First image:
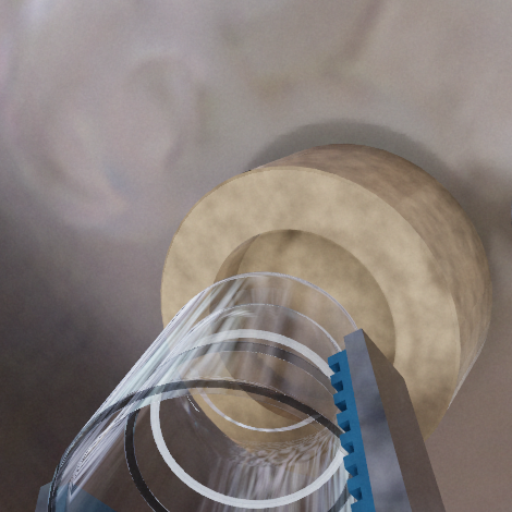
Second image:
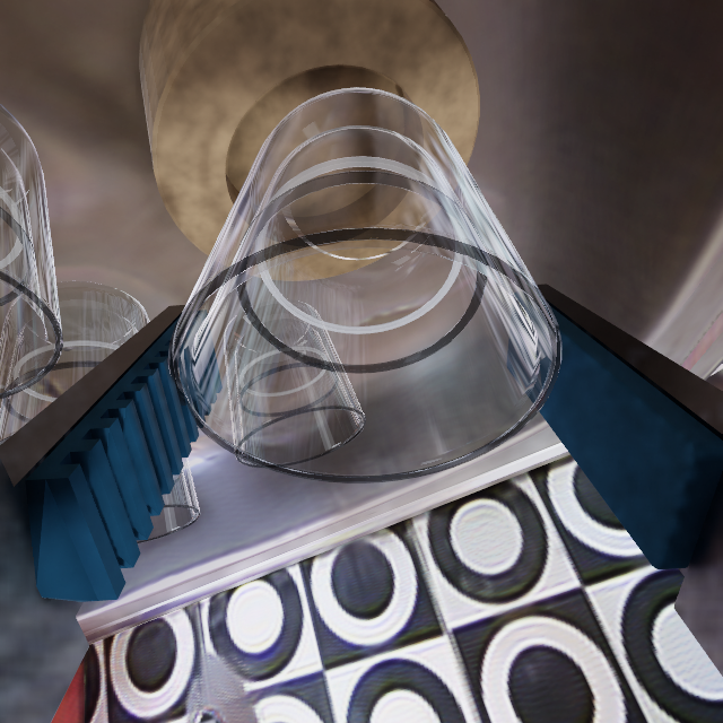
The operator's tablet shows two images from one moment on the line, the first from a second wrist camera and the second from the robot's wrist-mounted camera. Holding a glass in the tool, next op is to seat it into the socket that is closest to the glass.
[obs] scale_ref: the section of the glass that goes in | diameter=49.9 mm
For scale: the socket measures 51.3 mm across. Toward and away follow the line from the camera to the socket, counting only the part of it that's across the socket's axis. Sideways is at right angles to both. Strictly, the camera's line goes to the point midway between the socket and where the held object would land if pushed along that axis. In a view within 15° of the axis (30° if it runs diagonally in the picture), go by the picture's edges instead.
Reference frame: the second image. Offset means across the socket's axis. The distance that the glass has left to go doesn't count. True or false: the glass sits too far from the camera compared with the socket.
False
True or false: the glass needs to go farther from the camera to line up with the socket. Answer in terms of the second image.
True
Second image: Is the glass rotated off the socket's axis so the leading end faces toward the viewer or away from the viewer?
Away
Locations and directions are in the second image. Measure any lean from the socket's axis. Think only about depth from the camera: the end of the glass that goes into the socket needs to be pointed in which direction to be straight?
Toward the camera
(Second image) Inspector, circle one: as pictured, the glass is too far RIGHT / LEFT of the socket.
Right
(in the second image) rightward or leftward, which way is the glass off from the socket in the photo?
rightward
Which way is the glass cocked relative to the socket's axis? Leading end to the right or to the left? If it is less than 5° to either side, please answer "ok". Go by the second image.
Right
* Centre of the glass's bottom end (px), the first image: [267, 361]
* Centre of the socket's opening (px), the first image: [298, 328]
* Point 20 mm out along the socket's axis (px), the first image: [260, 360]
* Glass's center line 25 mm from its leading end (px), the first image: [251, 419]
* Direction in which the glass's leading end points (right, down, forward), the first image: [0.03, -0.28, 0.96]
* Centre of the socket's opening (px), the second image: [329, 172]
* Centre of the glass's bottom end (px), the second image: [357, 194]
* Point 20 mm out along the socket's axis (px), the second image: [352, 226]
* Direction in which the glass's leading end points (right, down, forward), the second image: [-0.03, -0.75, 0.66]
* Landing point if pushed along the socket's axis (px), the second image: [342, 161]
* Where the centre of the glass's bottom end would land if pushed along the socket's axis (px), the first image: [291, 341]
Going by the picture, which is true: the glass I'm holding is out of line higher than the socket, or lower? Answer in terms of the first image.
lower
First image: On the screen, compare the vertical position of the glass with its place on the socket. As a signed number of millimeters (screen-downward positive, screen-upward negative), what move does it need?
-1.3 mm
